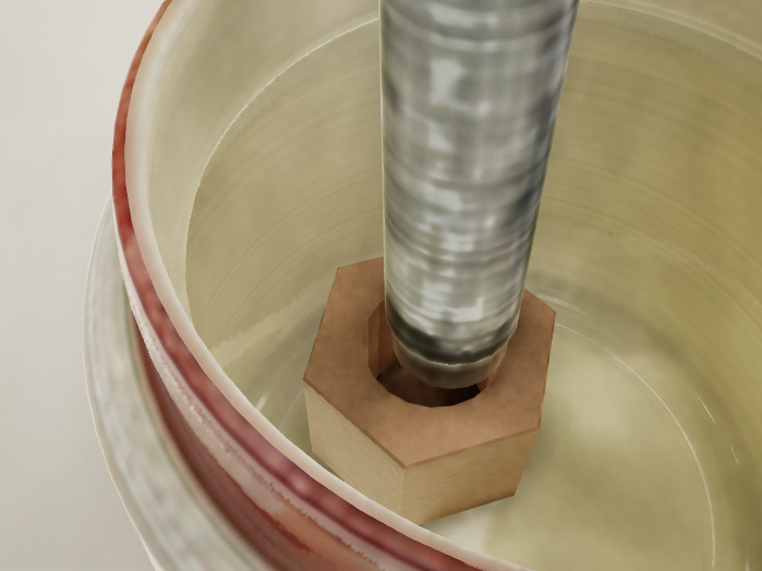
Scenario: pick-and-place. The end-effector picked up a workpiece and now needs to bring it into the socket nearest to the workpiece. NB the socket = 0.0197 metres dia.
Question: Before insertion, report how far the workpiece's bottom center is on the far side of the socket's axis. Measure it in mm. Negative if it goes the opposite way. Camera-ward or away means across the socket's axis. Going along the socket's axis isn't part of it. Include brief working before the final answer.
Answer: Bottom at [448, 344], socket at [433, 342]
Gap along the axis ≈ 0.9 mm
Pushed straight in, it lands at [448, 347]
Its miss has a component of 2.9 px toward the camera
Scale that way ≈ 6.25 px/mm
Offset = 2.9 / 6.25 = 0.5 mm
So: -0.5
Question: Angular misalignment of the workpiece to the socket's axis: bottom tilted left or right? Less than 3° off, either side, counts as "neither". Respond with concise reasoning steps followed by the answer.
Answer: Bottom at [448, 344]
50 mm back along its center line: [472, 68]
If it were straight, that would be at [487, 87]
The difference has a component of 17.8 px left
At about 10.59 px/mm, that's 17.8 / 10.59 = 1.7 mm
Its tail end leans asin(1.7 / 50) = 2° that way, so its bottom points right
So: neither
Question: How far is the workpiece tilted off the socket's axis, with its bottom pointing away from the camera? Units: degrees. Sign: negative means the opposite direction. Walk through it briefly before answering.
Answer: If it were straight, the workpiece would be seen about 29° from end-on
It's seen about 32° from end-on
Its tail end leans 32 - 29 = 3° away from the camera, so its bottom points toward the camera
So: -3
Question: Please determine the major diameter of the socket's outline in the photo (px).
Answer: 141 px
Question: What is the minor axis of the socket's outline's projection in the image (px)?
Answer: 123 px
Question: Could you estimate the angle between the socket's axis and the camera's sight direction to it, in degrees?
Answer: 29°
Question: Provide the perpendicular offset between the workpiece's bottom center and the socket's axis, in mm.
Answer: 2.2 mm
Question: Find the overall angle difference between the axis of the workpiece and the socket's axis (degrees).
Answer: 3°
